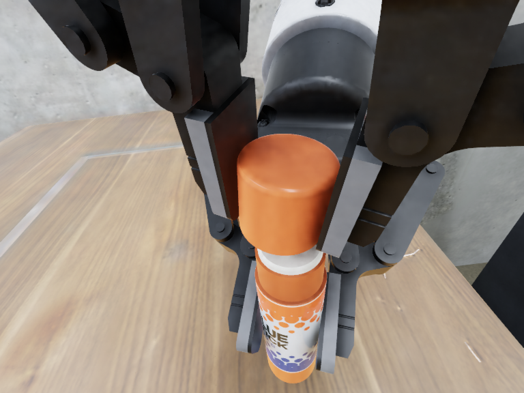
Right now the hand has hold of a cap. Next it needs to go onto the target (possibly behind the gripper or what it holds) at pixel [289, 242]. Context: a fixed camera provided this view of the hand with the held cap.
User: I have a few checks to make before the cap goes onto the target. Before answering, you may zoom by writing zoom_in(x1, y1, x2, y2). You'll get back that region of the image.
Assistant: zoom_in(210, 130, 430, 350)
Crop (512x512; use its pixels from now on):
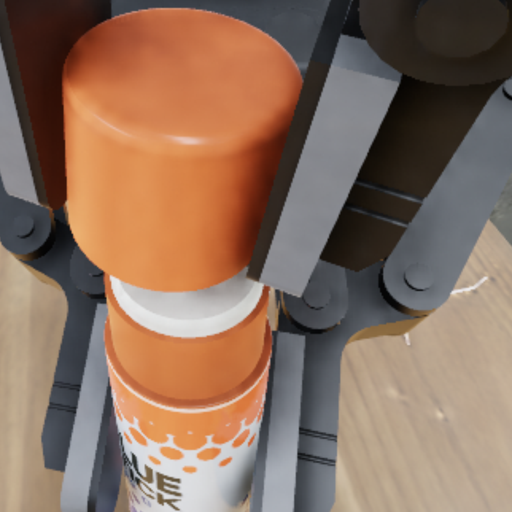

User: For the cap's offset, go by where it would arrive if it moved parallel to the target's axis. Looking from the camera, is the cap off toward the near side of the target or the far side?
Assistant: Far side

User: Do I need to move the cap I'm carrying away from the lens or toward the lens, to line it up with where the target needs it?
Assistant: I need to move it toward the lens.

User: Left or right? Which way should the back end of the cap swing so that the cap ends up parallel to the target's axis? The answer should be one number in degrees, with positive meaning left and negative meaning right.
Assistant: 6.5

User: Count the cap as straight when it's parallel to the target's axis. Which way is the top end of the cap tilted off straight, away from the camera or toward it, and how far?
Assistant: Toward the camera, 5.3 degrees

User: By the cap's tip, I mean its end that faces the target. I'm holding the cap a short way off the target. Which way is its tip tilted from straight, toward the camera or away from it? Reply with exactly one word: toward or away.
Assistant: away
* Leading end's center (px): (166, 209)
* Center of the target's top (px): (185, 260)
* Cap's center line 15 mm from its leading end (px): (175, 128)
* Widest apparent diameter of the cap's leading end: 197 px
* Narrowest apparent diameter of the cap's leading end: 147 px
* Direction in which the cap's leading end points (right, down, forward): [-0.03, 0.73, 0.68]
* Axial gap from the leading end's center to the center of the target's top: 9 mm
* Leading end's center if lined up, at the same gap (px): (184, 214)
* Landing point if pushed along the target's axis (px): (168, 256)
